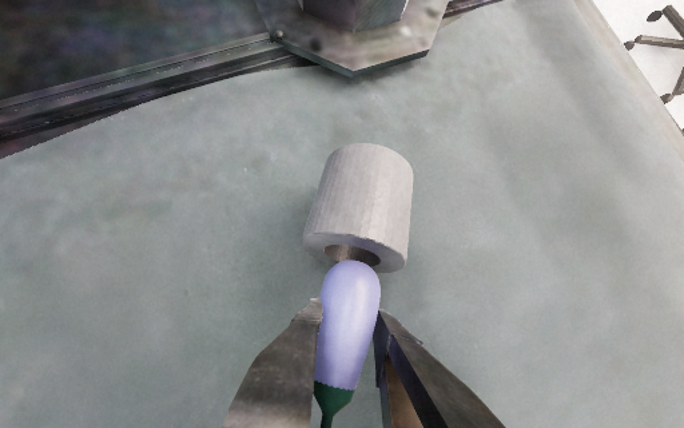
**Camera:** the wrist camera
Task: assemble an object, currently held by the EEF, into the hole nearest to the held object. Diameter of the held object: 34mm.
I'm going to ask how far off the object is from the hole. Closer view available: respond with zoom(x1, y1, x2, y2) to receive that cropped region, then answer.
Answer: zoom(200, 148, 480, 428)
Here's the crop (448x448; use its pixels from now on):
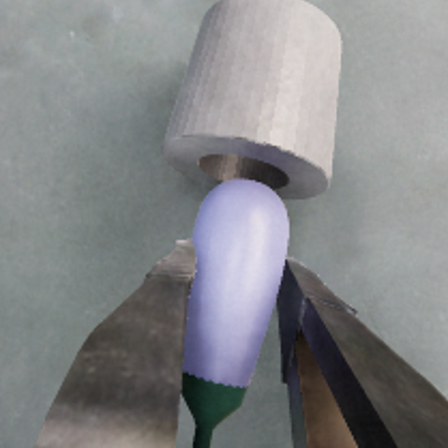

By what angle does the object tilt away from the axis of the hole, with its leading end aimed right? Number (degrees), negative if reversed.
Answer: 0

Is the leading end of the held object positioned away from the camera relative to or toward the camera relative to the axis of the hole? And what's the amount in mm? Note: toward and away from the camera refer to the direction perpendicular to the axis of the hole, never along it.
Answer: Can't tell exactly from this view: somewhere between 8 mm toward and 4 mm away. A closer look or another angle would help.
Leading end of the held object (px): (249, 182)
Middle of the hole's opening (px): (242, 173)
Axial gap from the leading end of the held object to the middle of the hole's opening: 2 mm
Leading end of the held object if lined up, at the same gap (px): (241, 178)
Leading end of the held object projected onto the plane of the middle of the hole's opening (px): (251, 176)
